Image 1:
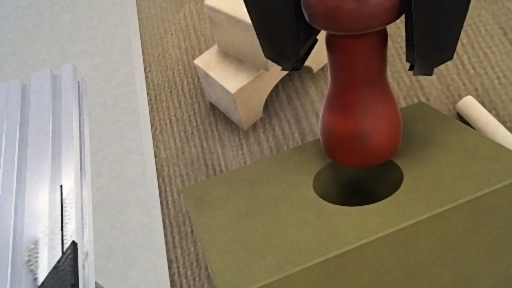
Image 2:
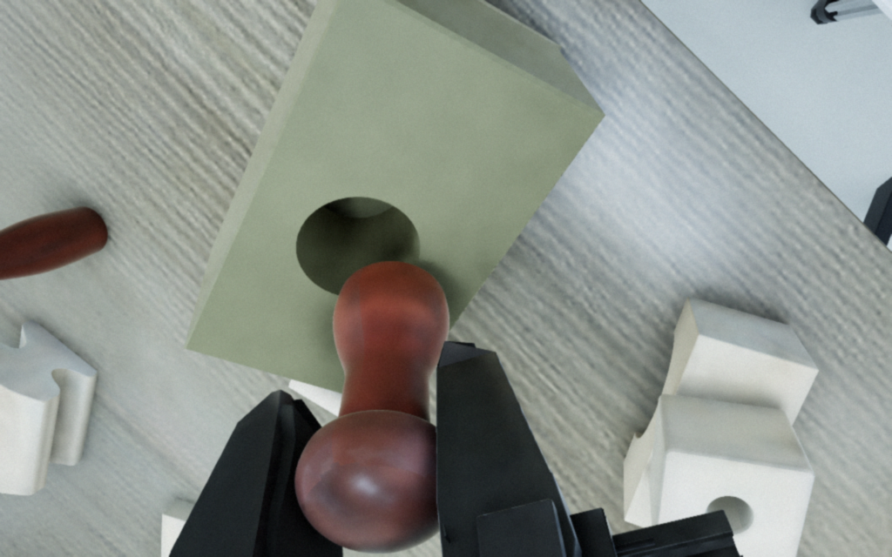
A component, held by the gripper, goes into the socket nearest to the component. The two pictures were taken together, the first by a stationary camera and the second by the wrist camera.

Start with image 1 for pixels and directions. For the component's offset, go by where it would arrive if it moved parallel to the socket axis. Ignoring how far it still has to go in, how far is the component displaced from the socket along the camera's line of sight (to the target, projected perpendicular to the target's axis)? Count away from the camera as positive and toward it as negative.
+14 mm
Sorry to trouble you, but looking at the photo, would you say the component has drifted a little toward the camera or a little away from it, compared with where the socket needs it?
away
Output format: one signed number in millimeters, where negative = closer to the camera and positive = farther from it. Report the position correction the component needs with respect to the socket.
-14
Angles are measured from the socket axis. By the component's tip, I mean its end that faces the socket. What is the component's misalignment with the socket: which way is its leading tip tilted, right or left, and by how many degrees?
Left, 4.2 degrees
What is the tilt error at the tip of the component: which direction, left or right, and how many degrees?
Left, 4.2°
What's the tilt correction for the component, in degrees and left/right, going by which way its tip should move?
4.2° right
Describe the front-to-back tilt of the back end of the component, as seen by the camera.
Leaning toward the camera
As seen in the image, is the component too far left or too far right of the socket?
Too far right
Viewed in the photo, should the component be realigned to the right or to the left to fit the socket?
Left
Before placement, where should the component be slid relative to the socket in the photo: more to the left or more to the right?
It should be slid more to the left.
